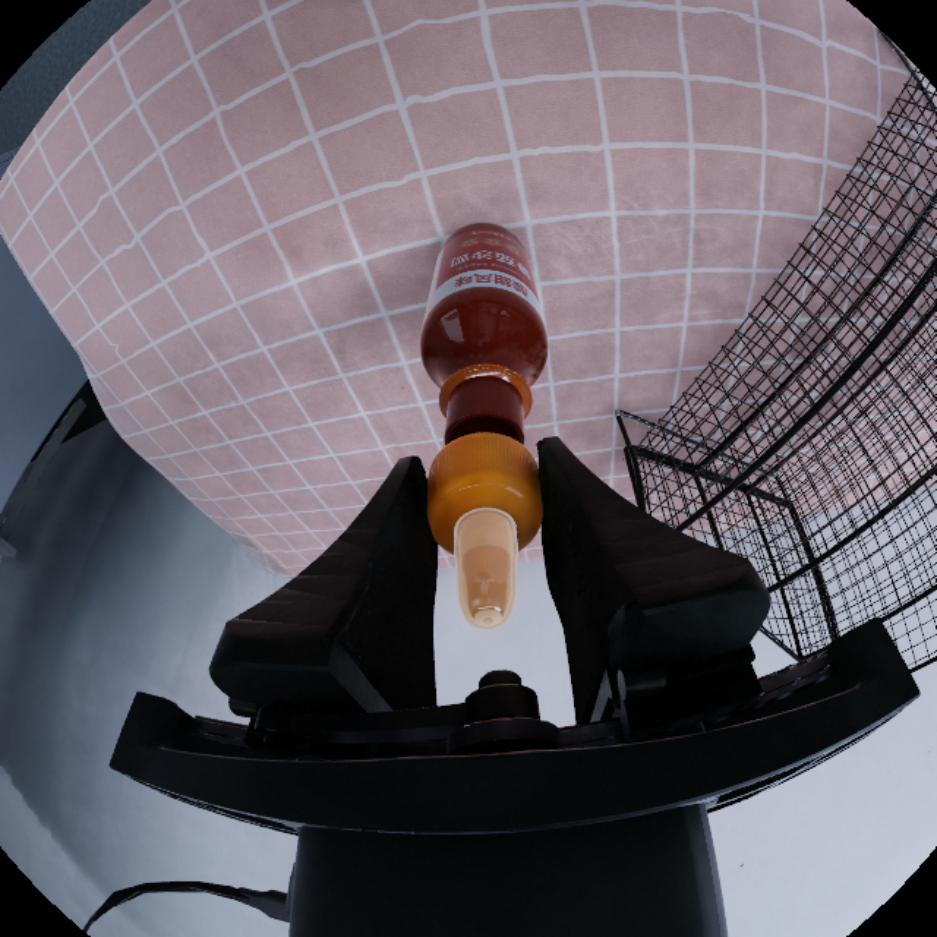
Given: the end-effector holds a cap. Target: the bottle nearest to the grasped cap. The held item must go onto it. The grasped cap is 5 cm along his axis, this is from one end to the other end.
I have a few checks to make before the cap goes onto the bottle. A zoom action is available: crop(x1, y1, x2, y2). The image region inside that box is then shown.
crop(320, 330, 740, 750)
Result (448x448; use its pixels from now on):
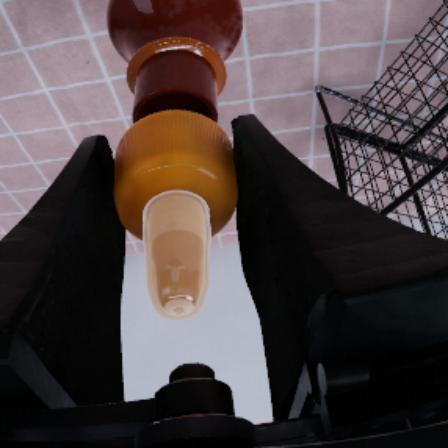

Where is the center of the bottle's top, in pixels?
(175, 120)

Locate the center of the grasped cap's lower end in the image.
(174, 160)

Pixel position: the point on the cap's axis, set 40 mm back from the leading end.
(182, 275)

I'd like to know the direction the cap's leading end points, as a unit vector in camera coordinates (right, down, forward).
[-0.01, -0.56, 0.83]

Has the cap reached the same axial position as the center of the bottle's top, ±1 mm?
No

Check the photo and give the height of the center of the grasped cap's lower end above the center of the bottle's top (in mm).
12.6 mm

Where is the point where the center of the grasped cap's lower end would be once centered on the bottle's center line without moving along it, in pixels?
(175, 154)

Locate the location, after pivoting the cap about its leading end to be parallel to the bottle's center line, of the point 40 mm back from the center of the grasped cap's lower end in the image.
(173, 301)

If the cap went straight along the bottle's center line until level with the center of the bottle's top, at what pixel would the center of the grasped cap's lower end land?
(174, 126)

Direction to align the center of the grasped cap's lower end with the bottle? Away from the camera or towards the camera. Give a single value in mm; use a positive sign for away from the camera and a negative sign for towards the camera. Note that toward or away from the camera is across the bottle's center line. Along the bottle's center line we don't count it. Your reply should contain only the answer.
-2.5

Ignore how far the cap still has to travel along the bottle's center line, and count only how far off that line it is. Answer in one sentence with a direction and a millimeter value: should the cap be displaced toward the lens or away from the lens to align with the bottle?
It should be displaced 2.5 mm toward the lens.

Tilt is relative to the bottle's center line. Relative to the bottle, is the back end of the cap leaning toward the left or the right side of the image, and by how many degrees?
Toward the right side, 3 degrees

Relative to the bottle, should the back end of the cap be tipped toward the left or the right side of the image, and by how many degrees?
Toward the left side, 3 degrees

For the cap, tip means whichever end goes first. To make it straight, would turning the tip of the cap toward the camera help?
Yes
